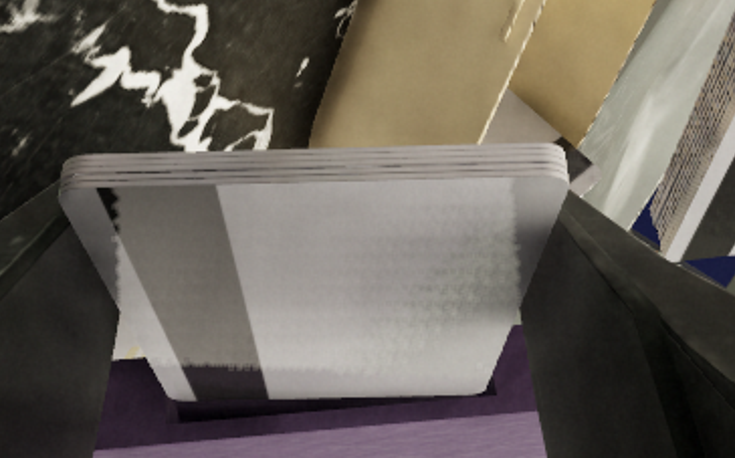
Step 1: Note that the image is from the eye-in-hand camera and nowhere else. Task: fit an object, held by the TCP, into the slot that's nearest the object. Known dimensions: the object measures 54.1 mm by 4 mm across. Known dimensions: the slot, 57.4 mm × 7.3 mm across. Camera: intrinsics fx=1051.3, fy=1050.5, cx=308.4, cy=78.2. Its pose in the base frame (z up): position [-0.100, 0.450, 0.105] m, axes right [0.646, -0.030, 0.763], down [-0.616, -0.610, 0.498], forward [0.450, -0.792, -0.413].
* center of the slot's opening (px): (330, 389)
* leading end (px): (326, 386)
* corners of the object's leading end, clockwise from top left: (175, 378), (477, 371), (479, 394), (174, 401)
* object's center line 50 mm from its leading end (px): (320, 285)
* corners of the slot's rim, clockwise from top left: (166, 383), (489, 355), (497, 395), (166, 424)
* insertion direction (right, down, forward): [0.03, 0.61, 0.79]
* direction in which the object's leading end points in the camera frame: [0.03, 0.52, 0.85]
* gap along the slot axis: 0.15 cm
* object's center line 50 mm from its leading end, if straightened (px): (320, 247)
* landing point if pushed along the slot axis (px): (326, 389)

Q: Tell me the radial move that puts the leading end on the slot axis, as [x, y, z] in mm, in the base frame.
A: [0.5, 0.0, 0.4]

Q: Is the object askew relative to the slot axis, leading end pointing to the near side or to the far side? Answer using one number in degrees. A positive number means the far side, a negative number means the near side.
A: 6

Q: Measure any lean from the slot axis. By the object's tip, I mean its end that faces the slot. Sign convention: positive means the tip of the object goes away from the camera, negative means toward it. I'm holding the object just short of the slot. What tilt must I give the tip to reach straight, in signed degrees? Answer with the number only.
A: -6

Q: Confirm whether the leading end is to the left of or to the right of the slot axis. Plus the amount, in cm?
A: left, 0.06 cm

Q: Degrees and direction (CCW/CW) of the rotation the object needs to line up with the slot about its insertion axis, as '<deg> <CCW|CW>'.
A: 4 CCW

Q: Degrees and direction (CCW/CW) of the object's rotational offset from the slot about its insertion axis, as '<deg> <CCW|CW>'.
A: 4 CW

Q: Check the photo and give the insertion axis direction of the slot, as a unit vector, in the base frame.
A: [0.00, -1.00, 0.00]
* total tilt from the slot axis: 6°
